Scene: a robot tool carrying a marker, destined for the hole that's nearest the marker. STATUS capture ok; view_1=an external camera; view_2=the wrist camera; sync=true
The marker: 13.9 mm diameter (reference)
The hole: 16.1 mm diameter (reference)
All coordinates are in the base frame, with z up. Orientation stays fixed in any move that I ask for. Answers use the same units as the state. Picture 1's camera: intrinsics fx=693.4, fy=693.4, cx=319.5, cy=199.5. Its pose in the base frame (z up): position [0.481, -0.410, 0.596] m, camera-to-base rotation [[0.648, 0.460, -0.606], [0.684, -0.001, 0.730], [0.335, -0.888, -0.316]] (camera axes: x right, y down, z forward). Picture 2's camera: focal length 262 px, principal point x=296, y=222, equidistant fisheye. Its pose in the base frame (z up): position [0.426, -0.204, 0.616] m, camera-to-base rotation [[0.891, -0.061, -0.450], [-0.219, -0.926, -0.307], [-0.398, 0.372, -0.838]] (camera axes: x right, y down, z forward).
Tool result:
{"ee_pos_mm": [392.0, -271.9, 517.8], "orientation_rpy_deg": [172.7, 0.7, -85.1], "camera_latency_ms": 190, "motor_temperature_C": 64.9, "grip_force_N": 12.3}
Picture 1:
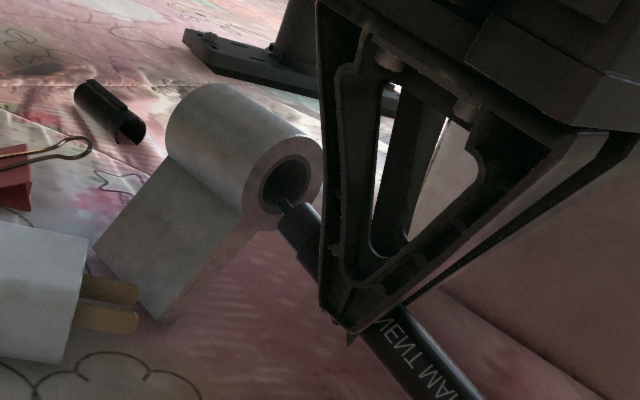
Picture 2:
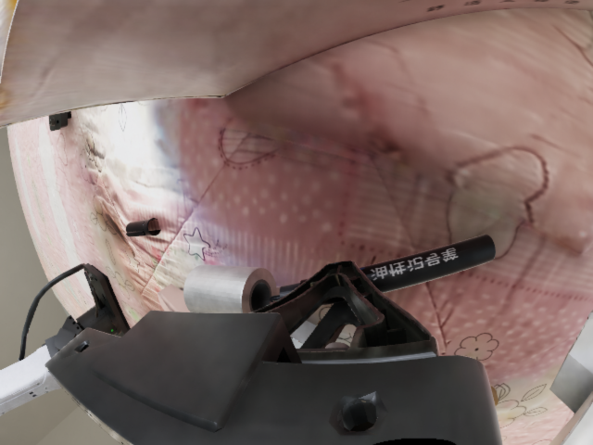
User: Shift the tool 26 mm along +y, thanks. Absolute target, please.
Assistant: [392.0, -245.9, 517.8]
